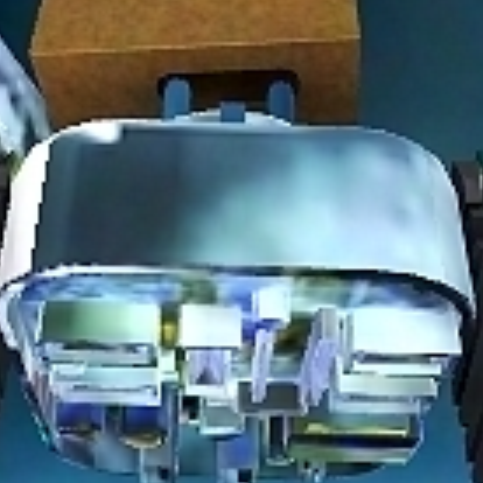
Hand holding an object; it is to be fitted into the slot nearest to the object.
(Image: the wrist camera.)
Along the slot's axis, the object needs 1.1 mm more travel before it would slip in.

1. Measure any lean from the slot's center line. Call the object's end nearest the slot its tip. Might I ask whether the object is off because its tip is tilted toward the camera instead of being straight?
Yes
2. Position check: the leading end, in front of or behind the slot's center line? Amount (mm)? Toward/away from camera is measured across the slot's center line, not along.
2.2 mm in front
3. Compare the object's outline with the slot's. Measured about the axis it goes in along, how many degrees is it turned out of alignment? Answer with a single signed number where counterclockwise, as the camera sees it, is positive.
-7 degrees
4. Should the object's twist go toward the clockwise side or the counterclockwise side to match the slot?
counterclockwise
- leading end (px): (229, 83)
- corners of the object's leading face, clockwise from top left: (168, 73), (291, 77), (289, 92), (168, 88)
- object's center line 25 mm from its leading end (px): (228, 198)
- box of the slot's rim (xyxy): [156, 68, 301, 105]
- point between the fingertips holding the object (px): (230, 216)
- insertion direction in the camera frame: [0.04, -0.71, 0.70]
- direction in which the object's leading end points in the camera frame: [0.02, -0.79, 0.61]
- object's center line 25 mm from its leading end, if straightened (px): (226, 188)
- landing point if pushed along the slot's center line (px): (229, 79)
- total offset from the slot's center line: 2.2 mm
